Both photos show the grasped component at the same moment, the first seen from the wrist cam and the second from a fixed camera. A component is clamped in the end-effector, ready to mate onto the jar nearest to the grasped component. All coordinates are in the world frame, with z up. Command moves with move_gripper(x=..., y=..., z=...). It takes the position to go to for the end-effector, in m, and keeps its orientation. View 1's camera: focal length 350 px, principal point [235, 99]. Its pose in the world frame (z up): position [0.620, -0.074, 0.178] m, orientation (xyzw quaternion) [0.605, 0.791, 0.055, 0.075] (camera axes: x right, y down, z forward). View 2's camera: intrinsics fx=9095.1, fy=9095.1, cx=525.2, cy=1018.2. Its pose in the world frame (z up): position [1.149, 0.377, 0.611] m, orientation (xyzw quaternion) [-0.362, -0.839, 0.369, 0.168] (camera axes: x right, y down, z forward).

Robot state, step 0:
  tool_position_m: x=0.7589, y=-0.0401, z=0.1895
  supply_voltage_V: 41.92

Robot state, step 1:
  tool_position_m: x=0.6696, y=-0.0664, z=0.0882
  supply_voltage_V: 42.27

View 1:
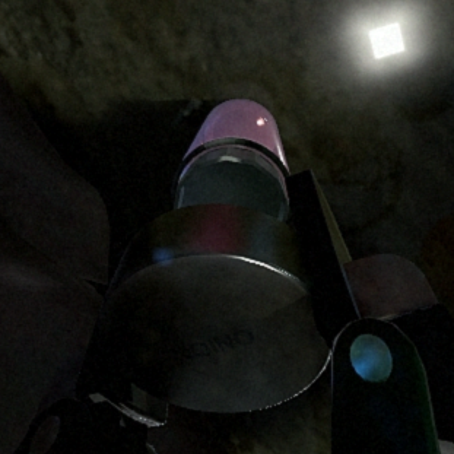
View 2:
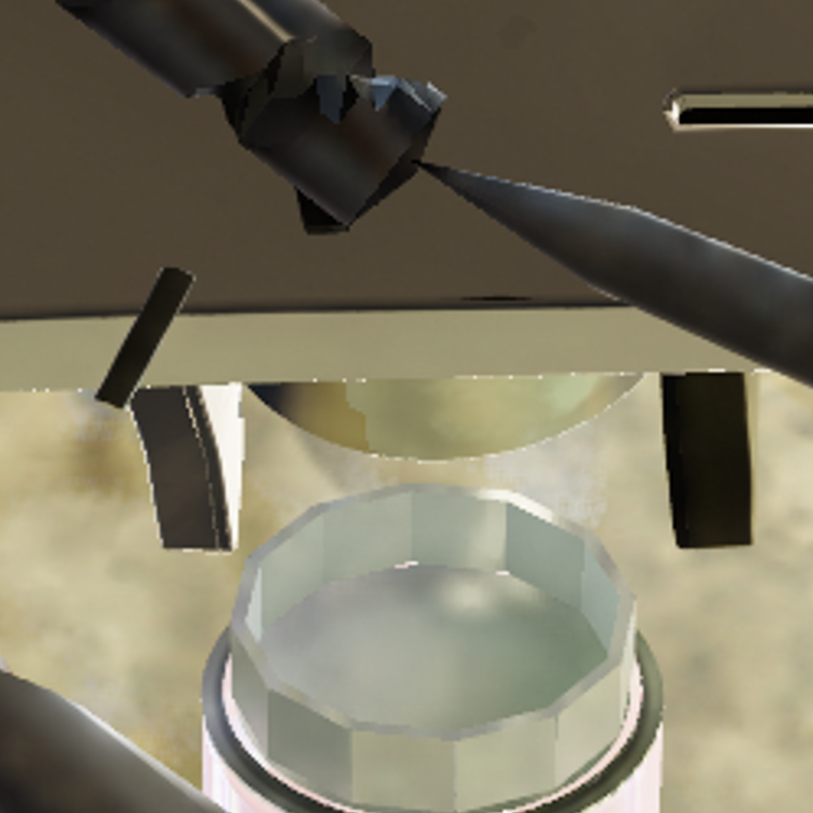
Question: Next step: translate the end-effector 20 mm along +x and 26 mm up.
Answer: move_gripper(x=0.6896, y=-0.0664, z=0.1142)
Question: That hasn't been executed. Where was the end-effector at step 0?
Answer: x=0.7589, y=-0.0401, z=0.1895
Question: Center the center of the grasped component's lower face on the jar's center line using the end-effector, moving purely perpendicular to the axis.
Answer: move_gripper(x=0.6720, y=-0.0660, z=0.0882)
